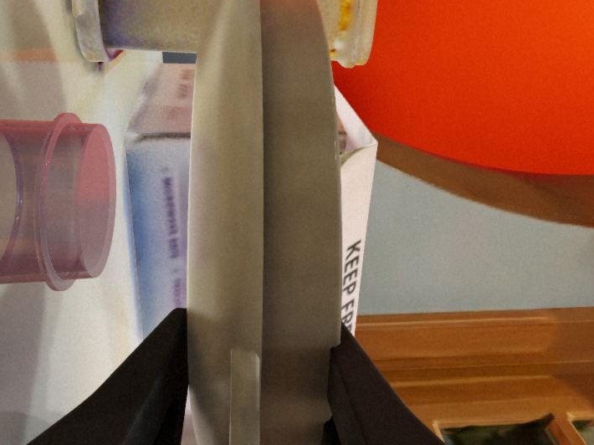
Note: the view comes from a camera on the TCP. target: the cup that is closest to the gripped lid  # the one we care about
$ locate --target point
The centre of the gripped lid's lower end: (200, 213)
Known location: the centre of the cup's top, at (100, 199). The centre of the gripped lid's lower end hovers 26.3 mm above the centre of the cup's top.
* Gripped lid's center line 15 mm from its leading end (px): (255, 213)
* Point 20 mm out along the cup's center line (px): (176, 198)
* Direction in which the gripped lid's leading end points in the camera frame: [-1.00, -0.01, -0.08]
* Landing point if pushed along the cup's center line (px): (102, 214)
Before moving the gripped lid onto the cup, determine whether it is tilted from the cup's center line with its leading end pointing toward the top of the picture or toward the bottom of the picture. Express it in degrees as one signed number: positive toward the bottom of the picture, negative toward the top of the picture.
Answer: -0.7
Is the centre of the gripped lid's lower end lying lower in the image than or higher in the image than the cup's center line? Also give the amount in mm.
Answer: 4 mm lower
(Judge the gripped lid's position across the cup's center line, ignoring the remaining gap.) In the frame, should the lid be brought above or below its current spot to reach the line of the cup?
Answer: Above
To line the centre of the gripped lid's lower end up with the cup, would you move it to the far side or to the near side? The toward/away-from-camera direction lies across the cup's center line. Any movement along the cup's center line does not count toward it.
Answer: Near side
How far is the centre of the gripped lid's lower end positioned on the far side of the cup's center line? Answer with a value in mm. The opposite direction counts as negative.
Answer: 4
